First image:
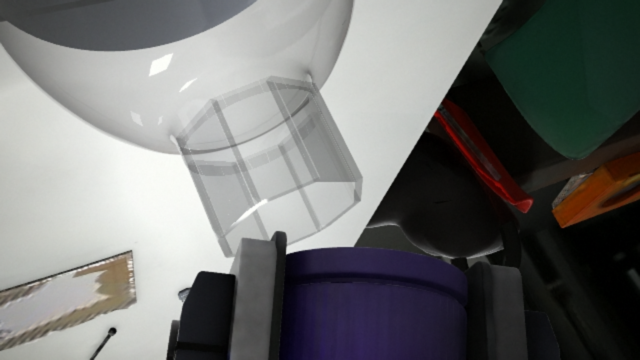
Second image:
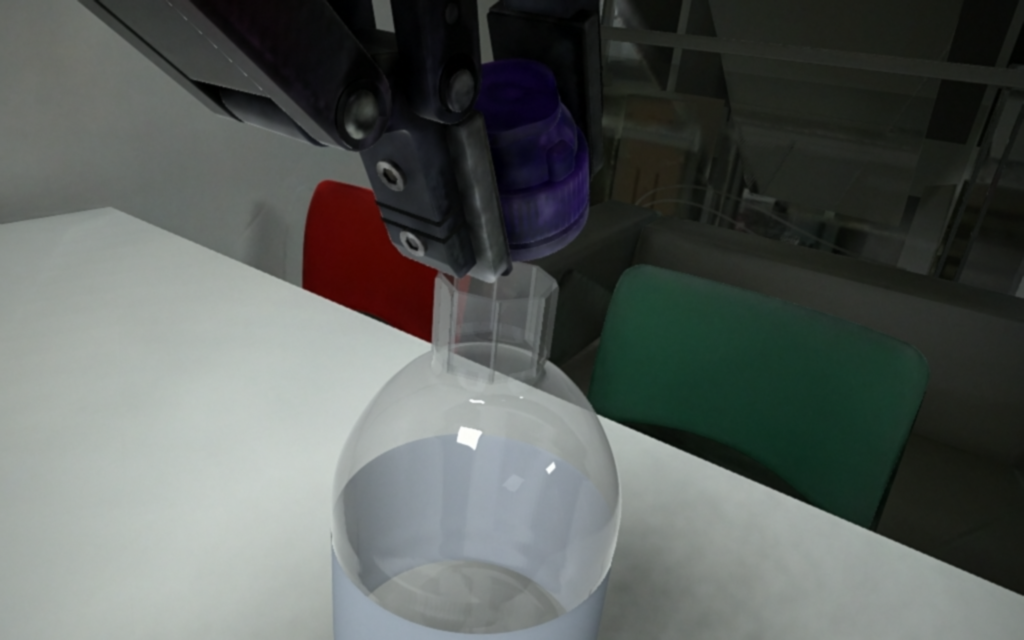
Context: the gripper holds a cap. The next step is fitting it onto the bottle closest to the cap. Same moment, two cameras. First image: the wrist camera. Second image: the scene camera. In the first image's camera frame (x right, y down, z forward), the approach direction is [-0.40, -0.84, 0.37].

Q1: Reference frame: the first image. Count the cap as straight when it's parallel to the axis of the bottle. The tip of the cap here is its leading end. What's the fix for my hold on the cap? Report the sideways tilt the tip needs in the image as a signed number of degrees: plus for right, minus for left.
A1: -27.4°

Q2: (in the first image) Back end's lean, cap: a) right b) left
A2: b

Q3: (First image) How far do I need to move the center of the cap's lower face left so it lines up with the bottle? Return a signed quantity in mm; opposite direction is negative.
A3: 6.6

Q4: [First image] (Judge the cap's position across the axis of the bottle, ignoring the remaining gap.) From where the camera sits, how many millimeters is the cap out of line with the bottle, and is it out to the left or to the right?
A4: 6.6 mm, to the right
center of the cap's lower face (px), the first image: x=365, y=276
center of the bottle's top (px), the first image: x=293, y=219
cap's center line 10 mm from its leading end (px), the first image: x=362, y=340
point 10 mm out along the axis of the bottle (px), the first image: x=317, y=273
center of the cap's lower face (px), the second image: x=513, y=209
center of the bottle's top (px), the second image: x=498, y=277
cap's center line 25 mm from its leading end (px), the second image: x=504, y=109
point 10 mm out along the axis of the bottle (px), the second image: x=502, y=233
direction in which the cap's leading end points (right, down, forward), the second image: [0.07, 0.63, 0.77]
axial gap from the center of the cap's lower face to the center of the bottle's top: 13.7 mm
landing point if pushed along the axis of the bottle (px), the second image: x=508, y=268
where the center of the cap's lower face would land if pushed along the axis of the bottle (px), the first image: x=329, y=203
